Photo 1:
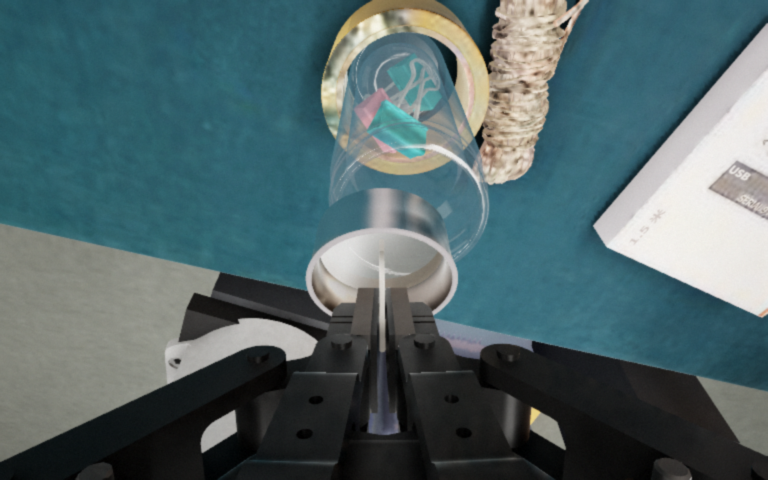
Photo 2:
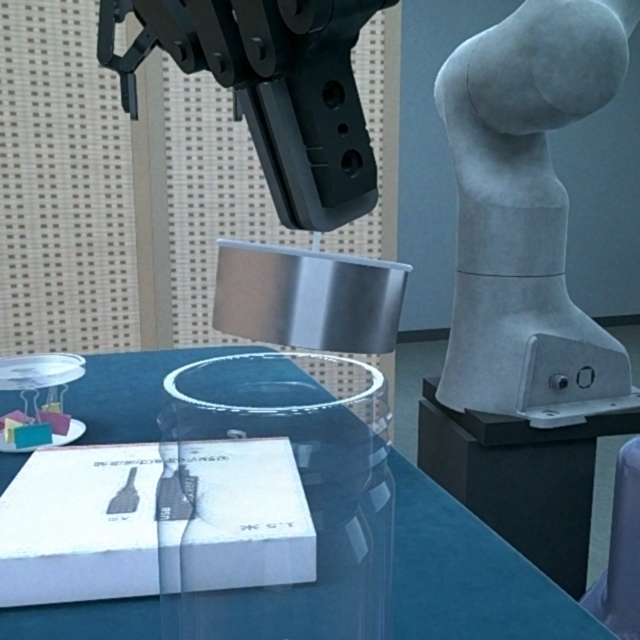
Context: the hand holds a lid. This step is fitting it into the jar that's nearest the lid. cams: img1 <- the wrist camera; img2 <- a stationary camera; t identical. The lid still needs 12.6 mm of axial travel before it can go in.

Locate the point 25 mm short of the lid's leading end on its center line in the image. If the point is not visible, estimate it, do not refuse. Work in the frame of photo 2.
(316, 241)
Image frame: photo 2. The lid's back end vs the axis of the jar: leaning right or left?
Right
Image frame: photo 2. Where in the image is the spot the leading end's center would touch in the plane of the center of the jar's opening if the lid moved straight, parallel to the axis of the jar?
(303, 384)
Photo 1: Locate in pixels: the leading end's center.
(381, 239)
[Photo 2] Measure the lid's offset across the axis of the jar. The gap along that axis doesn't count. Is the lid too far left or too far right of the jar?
right
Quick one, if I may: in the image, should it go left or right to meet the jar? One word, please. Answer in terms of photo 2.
left
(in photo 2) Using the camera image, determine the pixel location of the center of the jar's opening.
(275, 377)
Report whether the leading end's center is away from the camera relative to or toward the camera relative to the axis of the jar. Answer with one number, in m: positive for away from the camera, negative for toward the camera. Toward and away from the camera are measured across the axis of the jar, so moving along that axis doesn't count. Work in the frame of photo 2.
-0.008
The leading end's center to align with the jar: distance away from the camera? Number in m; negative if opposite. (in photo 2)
0.008
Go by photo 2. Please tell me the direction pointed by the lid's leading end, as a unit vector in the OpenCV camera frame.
[-0.13, 0.99, 0.08]
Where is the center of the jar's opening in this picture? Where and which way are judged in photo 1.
(409, 215)
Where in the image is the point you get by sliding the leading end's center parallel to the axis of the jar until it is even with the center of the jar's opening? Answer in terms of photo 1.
(381, 220)
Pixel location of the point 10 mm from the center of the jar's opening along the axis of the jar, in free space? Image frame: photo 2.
(274, 341)
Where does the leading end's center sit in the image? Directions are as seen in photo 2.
(303, 337)
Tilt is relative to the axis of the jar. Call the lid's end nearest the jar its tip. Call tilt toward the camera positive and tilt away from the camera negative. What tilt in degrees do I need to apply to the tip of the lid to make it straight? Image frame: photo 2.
-5.5°
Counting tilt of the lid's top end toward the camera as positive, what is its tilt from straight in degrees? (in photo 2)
-5.5°
